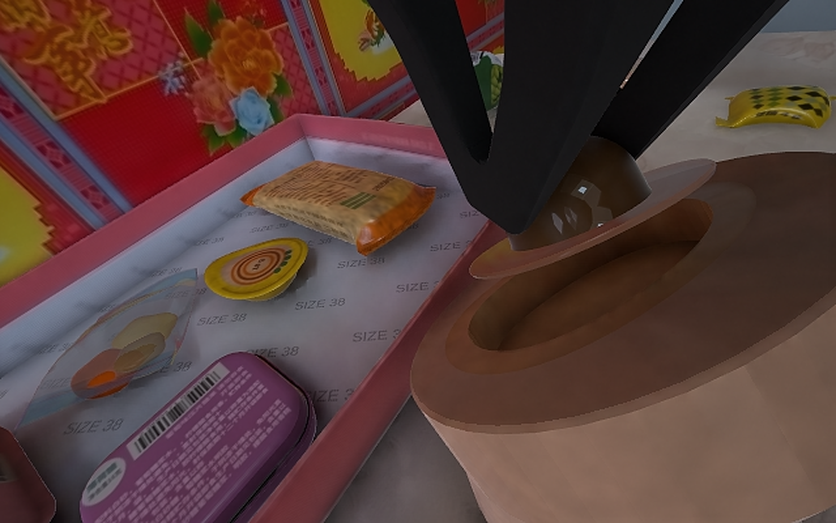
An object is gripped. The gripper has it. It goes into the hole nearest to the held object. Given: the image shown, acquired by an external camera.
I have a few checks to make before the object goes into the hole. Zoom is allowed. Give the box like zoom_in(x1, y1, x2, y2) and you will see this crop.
zoom_in(310, 0, 800, 490)
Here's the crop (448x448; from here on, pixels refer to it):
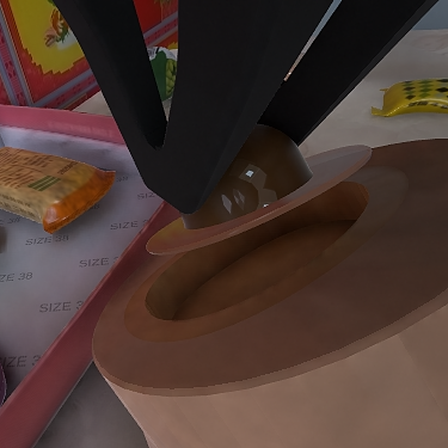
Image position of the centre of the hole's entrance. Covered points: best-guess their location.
(241, 246)
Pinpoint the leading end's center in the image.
(246, 202)
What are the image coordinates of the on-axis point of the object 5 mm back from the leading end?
(237, 182)
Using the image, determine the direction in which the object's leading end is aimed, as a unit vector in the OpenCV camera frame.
[0.46, 0.88, 0.11]
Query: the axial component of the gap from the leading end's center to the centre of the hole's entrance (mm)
8 mm
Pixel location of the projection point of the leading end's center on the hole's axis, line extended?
(224, 218)
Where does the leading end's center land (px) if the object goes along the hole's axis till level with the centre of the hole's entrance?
(263, 229)
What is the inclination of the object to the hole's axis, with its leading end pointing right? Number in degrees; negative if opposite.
-6
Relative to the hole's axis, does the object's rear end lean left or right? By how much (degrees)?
Right, 6°
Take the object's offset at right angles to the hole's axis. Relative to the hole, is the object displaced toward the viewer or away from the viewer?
Away from the viewer
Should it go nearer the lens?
Yes
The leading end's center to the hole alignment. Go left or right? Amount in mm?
Left, 6 mm
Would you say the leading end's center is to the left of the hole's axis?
No
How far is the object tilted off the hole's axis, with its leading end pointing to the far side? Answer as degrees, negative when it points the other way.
-3
